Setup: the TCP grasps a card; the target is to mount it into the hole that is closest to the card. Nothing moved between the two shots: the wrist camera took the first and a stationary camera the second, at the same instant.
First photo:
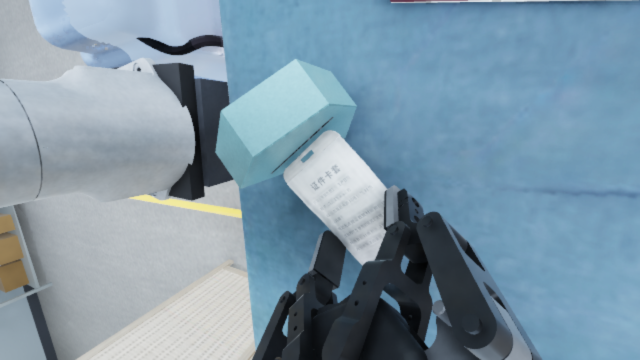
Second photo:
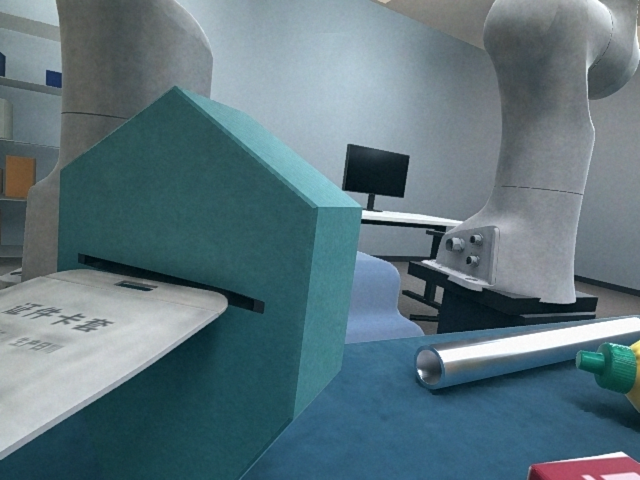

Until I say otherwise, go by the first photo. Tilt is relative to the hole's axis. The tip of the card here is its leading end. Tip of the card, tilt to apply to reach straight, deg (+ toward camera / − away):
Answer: -8°

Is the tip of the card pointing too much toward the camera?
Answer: Yes

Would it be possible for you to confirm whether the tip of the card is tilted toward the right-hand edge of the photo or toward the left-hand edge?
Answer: It is tilted toward the left-hand edge.

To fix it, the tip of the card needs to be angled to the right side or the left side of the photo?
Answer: It needs to be angled to the right side.
